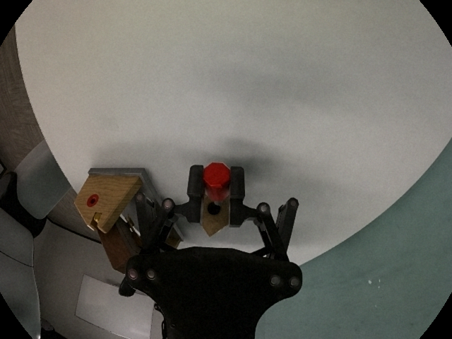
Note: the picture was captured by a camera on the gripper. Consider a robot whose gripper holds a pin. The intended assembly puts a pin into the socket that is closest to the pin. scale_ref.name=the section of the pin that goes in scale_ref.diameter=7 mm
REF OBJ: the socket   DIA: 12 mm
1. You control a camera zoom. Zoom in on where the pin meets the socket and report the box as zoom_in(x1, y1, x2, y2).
zoom_in(180, 160, 280, 260)
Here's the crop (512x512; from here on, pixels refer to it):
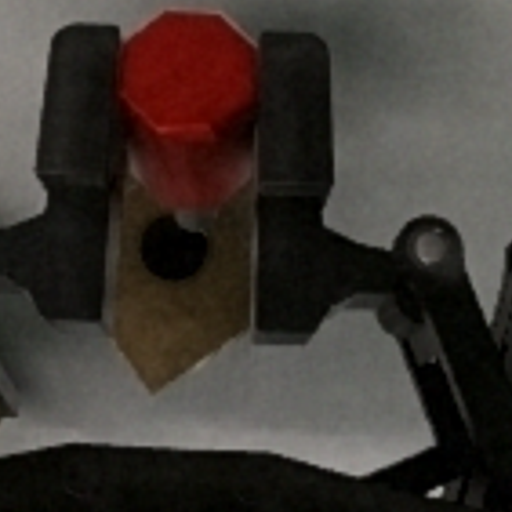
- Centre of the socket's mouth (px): [173, 247]
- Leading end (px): [196, 214]
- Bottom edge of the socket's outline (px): [172, 281]
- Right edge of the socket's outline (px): [207, 247]
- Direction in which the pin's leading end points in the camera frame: [-0.02, 0.46, 0.89]
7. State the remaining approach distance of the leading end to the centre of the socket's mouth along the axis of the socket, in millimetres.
Unclear from nearly end-on: about 2 to 19 mm. A side view would settle it.
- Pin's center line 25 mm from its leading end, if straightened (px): [178, 190]
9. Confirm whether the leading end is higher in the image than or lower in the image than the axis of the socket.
Higher
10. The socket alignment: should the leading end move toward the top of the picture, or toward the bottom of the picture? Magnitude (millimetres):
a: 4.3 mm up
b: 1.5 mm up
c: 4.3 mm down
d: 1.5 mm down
c
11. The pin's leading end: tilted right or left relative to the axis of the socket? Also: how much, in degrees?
5° left
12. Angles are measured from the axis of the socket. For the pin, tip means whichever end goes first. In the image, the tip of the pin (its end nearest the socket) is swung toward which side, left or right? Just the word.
left
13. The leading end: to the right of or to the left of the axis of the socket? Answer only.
Right
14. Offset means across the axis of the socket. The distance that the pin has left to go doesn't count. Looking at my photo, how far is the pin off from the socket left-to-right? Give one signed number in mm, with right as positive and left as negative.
+5.2 mm
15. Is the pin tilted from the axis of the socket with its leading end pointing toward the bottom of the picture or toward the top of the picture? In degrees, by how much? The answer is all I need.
9° down
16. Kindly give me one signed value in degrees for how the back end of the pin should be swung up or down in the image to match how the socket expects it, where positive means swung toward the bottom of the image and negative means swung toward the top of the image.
+9°
